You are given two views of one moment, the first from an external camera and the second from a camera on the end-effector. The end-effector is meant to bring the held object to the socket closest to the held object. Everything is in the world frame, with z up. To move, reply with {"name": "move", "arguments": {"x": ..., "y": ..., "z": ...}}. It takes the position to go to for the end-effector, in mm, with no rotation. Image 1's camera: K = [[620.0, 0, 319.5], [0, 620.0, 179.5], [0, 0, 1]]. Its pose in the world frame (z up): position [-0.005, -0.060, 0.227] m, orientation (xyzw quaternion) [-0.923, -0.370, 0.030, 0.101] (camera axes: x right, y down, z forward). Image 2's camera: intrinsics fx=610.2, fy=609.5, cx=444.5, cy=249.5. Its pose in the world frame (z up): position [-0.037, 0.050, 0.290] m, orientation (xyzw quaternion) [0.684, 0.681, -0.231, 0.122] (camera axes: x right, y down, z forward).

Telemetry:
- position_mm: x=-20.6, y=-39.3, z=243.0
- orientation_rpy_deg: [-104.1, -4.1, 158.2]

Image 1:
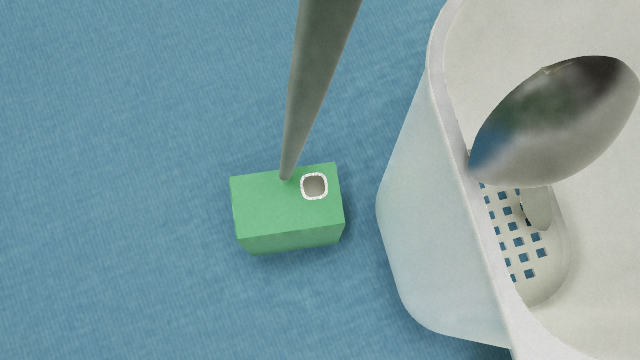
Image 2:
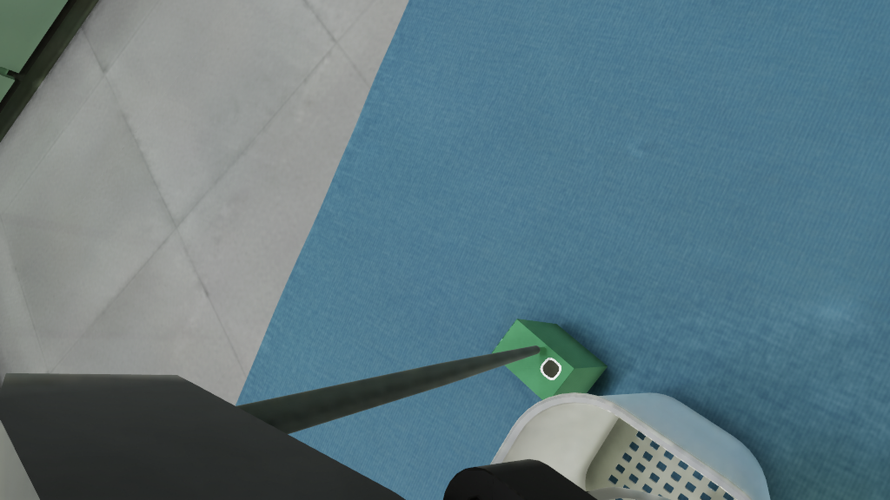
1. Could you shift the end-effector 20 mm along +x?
{"name": "move", "arguments": {"x": -0.6, "y": -39.3, "z": 243.0}}
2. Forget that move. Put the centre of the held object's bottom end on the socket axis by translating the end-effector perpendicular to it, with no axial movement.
{"name": "move", "arguments": {"x": -13.2, "y": -35.0, "z": 243.0}}
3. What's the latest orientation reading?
[-104.1, -4.1, 158.2]
